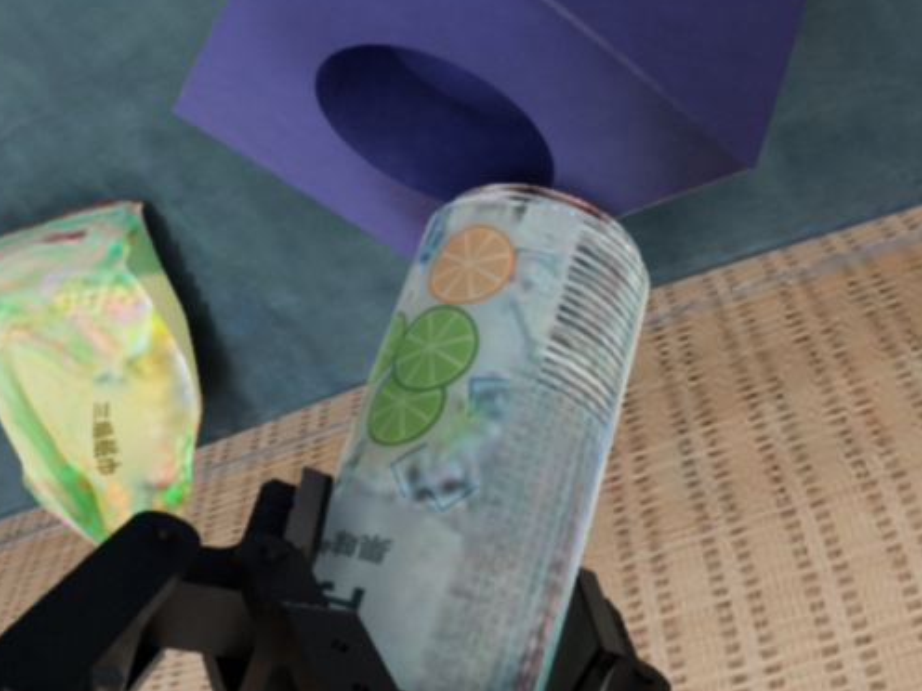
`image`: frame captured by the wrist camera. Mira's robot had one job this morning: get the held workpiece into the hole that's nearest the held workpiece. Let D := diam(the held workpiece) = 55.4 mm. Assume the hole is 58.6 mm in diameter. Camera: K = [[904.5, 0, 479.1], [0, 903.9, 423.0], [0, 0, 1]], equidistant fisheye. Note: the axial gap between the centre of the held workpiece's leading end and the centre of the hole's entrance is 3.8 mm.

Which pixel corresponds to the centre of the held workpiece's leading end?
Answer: (542, 245)
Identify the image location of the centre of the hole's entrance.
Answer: (431, 134)
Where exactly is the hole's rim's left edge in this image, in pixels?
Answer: (315, 82)
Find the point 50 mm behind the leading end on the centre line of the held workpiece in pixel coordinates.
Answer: (484, 432)
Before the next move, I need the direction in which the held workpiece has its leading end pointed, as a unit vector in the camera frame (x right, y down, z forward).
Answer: [0.28, -0.90, 0.33]
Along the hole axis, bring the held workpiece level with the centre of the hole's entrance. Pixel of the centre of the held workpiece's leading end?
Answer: (547, 233)
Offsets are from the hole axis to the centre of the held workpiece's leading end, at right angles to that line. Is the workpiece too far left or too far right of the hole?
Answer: right
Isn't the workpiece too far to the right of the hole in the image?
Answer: Yes
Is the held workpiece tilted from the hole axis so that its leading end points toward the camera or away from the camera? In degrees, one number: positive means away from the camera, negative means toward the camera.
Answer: 6
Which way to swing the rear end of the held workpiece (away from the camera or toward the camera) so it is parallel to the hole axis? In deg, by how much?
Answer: Away, 6°
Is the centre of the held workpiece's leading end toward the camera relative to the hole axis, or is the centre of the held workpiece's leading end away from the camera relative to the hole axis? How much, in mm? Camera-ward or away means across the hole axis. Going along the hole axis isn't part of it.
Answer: Away, 19 mm
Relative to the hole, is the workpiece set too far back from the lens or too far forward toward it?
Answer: Too far back from the lens, 19 mm.
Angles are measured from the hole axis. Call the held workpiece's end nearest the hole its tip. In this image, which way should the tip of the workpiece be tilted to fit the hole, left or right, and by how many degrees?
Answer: Right, 5 degrees
